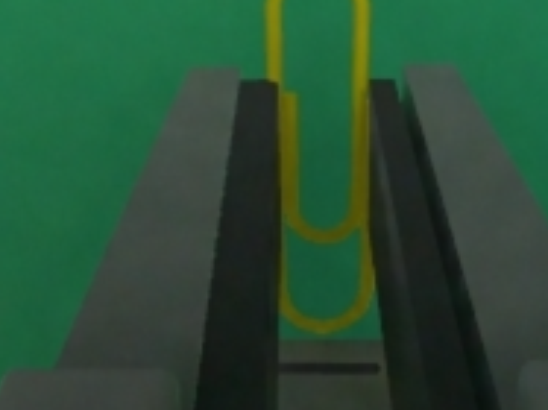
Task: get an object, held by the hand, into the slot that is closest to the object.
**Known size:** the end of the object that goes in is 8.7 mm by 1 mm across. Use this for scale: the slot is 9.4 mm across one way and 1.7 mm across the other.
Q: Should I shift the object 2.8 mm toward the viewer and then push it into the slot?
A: Yes. It's already straight, so go ahead.
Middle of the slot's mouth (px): (325, 368)
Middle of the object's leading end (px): (322, 333)
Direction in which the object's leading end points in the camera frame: [0.00, 0.91, 0.41]
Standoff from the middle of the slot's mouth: 1.8 mm
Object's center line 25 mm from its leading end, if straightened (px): (327, 50)
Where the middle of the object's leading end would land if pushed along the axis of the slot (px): (322, 350)
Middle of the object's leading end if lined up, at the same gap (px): (326, 350)
